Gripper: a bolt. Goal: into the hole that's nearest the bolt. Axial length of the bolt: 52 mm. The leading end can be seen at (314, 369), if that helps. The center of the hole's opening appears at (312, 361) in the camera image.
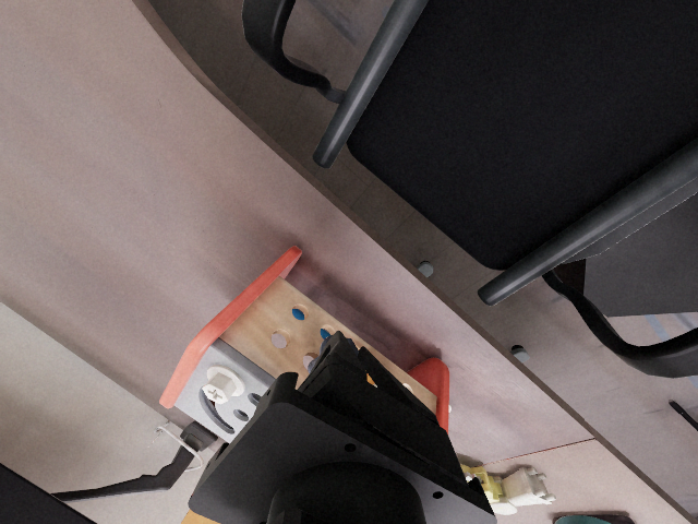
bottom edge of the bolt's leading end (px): (313, 378)
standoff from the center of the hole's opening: 1 mm
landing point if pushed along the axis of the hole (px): (314, 369)

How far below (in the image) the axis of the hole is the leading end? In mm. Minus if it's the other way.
6

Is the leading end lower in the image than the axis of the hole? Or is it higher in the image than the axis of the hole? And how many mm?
lower, 6 mm

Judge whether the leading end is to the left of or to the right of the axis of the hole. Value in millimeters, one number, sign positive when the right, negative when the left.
3

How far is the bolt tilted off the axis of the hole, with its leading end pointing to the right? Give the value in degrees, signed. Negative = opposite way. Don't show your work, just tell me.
-2

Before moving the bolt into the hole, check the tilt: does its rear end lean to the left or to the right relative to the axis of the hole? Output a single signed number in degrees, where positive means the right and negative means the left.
2
